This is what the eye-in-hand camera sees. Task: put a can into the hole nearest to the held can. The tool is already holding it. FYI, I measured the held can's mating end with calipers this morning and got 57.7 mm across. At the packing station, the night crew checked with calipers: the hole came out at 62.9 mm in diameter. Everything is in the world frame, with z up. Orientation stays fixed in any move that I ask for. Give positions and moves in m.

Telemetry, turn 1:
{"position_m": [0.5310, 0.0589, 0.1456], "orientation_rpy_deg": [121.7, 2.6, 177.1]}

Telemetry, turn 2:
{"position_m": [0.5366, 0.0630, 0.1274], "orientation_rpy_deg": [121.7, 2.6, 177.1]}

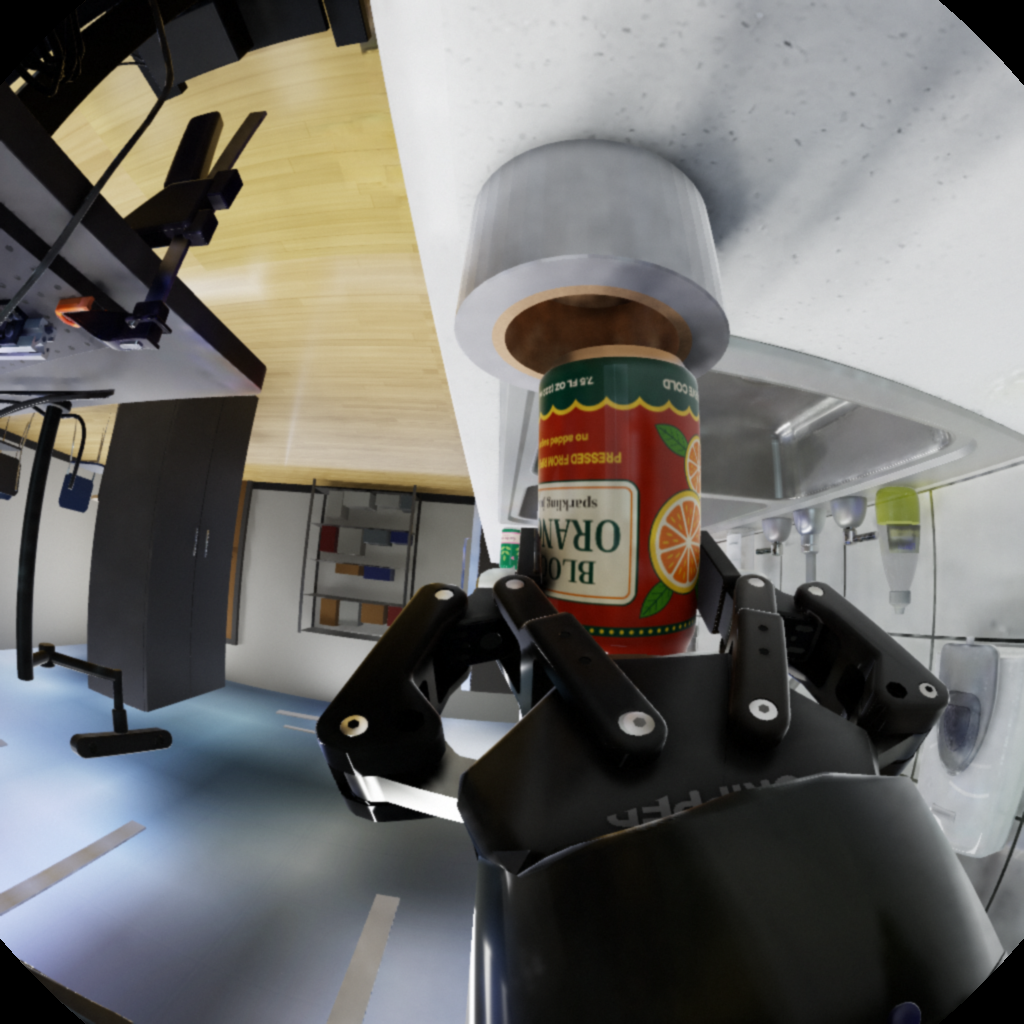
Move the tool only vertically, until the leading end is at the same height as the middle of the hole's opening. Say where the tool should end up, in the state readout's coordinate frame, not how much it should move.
[0.5366, 0.0630, 0.1219]
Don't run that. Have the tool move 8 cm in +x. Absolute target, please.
[0.6166, 0.0630, 0.1274]
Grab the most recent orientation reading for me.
[121.7, 2.6, 177.1]
